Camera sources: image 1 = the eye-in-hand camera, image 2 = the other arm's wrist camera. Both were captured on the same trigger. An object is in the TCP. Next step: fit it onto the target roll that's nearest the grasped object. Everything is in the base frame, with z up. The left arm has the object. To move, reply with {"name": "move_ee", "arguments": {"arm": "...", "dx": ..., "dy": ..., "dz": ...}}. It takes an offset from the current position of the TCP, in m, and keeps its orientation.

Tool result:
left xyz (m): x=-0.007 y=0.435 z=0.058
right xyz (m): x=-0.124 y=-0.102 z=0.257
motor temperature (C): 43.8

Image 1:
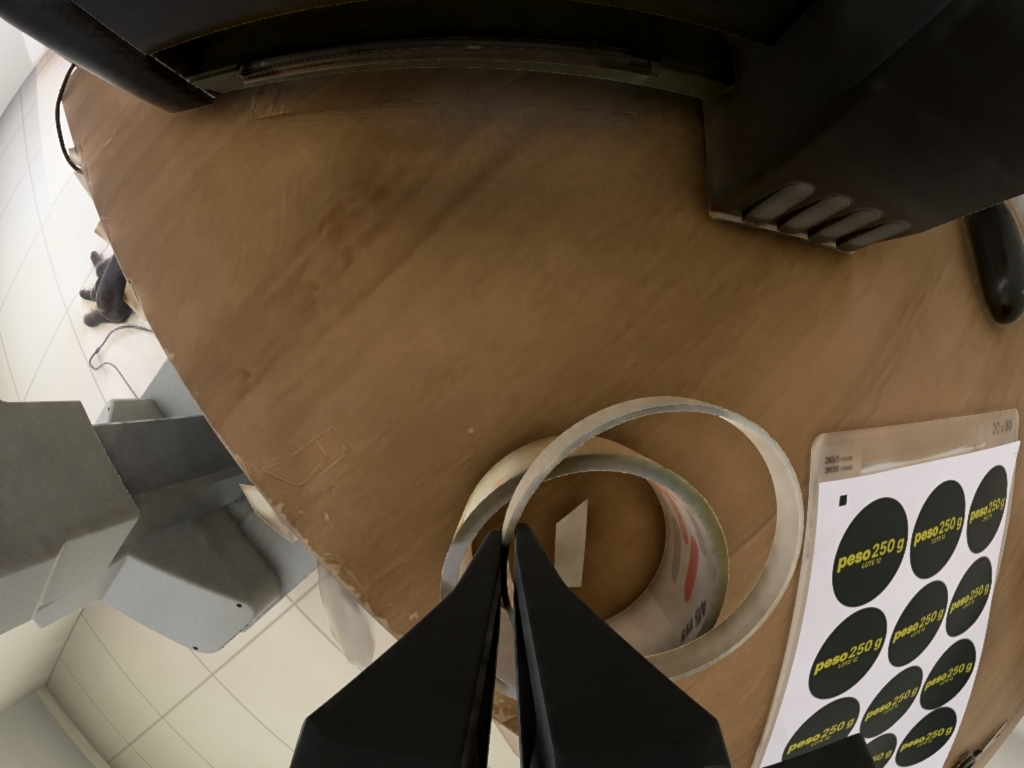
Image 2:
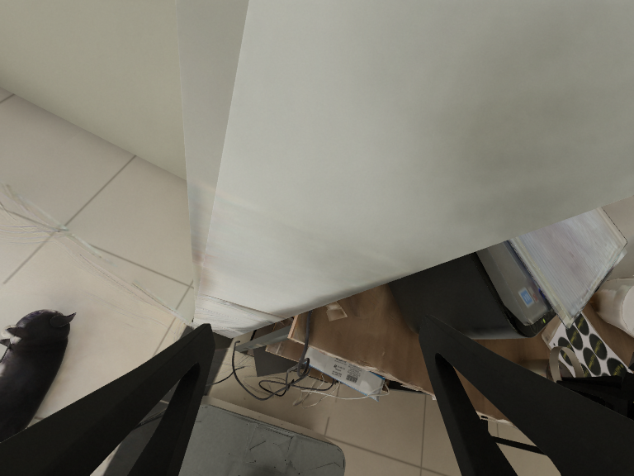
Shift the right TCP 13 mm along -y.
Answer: {"name": "move_ee", "arguments": {"arm": "right", "dx": 0.000, "dy": -0.013, "dz": 0.000}}

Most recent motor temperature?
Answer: 43.8 C
